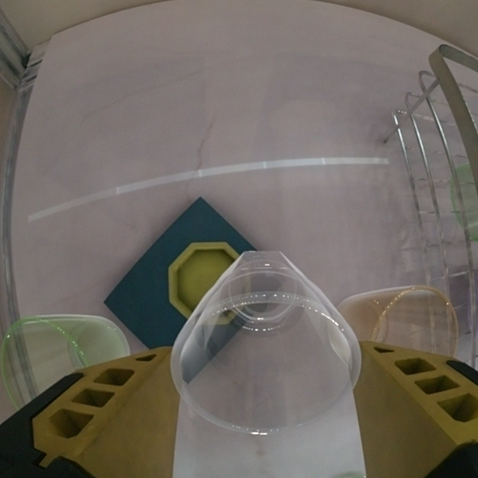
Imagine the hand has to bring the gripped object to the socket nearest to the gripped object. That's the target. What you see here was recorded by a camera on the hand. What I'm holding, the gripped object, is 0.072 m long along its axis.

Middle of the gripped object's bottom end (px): [262, 288]
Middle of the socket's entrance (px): [209, 283]
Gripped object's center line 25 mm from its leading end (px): [263, 310]

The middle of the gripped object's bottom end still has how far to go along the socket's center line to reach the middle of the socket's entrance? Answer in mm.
Unclear from nearly end-on: probably 16 to 34 mm. A look from the side would help.
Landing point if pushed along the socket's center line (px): [256, 287]
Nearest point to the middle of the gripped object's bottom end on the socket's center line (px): [206, 284]

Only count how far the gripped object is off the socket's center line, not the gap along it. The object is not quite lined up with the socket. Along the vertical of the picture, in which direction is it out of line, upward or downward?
Downward

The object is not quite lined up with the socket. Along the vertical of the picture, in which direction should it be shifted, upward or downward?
Upward

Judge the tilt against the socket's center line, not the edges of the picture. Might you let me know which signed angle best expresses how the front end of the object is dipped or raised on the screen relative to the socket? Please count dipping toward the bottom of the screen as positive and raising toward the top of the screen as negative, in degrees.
-23°

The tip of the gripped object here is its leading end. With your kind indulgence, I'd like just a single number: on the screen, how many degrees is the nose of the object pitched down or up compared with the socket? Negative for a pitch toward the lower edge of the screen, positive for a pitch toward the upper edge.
+23°

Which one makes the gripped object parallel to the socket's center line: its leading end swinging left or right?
Left

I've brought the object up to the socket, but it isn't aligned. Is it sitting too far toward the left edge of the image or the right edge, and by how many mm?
The right edge, 31 mm
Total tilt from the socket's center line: 24 degrees
